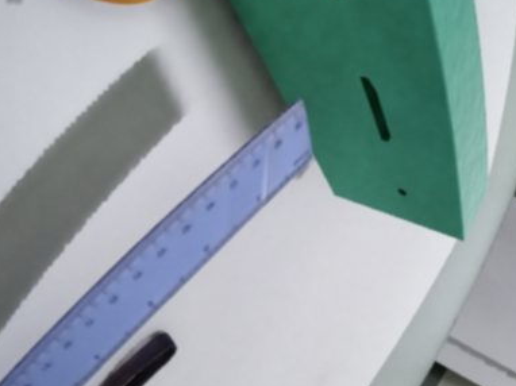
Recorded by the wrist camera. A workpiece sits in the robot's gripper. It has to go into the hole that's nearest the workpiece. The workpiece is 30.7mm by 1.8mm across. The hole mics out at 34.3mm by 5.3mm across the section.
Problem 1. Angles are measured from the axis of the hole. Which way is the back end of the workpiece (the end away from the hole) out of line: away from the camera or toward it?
Toward it
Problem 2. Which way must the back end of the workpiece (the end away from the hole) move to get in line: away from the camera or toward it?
Away from the camera
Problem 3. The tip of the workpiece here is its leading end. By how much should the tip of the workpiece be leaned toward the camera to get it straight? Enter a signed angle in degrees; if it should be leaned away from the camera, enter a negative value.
2°
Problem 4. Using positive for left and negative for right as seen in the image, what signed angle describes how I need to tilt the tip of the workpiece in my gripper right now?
9°
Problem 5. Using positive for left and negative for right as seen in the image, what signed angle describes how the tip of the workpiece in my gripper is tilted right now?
-9°
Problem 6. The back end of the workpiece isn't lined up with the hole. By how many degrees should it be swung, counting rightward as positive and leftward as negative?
+9°
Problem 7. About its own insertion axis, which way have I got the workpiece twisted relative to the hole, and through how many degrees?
Clockwise, through 11 degrees.
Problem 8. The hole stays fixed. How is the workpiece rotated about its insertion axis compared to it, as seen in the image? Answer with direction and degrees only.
clockwise 11 degrees
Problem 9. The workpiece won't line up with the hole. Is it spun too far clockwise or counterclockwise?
It's spun 11° too far clockwise.
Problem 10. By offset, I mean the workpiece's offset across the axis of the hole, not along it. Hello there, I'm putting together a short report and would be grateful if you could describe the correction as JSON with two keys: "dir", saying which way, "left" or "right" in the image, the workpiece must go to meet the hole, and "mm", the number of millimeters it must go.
{"dir": "right", "mm": 16.7}
